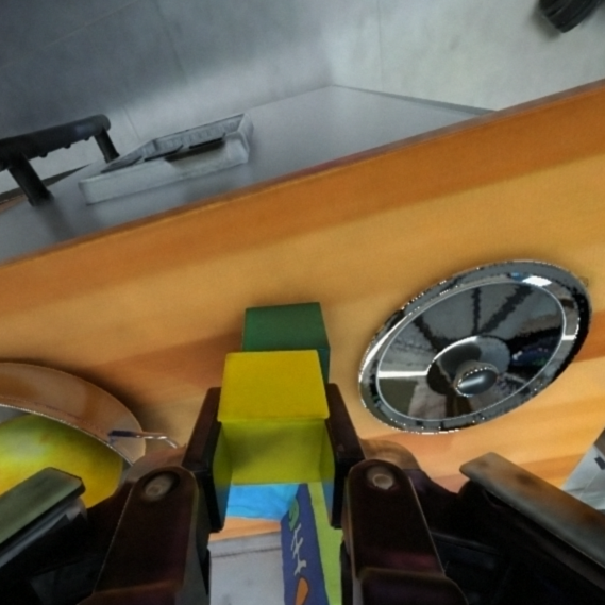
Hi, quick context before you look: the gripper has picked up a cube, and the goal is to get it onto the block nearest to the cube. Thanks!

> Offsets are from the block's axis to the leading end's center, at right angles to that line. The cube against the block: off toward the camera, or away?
toward the camera

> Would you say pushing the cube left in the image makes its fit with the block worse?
Yes

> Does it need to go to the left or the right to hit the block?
right

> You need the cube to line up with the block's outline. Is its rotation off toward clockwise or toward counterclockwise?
It's off toward clockwise.

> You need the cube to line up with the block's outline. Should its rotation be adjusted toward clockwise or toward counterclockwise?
It should be adjusted toward counterclockwise.
